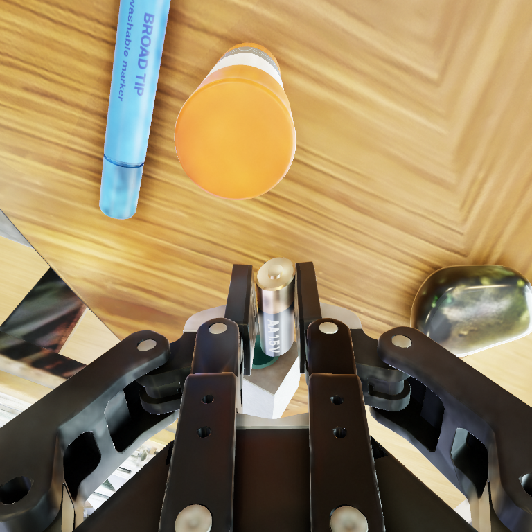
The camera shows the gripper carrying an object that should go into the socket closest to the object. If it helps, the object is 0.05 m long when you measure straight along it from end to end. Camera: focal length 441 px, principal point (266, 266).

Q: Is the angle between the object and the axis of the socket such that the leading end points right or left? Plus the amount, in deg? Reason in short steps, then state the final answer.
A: Leading end at (277, 343)
30 mm back along its center line: (276, 303)
If it were straight, that would be at (281, 298)
The difference has a component of 5.0 px left
At about 2.61 px/mm, that's 5.0 / 2.61 = 1.9 mm
Its rear end leans asin(1.9 / 30) = 4° that way, so its leading end points right
=> 4° right
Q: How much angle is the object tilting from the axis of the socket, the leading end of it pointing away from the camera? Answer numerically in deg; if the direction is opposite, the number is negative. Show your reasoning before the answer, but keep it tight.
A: Leading end at (277, 343)
30 mm back along its center line: (276, 303)
If it were straight, that would be at (281, 298)
The difference has a component of 4.5 px closer to the camera
At about 2.02 px/mm, that's 4.5 / 2.02 = 2.2 mm
Its rear end leans asin(2.2 / 30) = 4° that way, so its leading end points farther from the camera
=> 4
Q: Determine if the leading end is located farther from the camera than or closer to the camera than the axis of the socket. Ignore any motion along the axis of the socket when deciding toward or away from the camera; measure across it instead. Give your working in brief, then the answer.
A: Leading end at (277, 343), socket at (261, 350)
Gap along the axis ≈ 10.0 mm
Pushed straight in, it lands at (275, 355)
Its miss has a component of 3.7 px closer to the camera
Scale that way ≈ 1.9 px/mm
Offset = 3.7 / 1.9 = 1.9 mm
=> closer
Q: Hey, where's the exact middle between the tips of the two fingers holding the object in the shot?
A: (275, 286)
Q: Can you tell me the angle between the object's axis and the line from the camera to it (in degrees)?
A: 30
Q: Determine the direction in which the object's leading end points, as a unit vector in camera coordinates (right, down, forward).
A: [0.03, 0.64, 0.77]
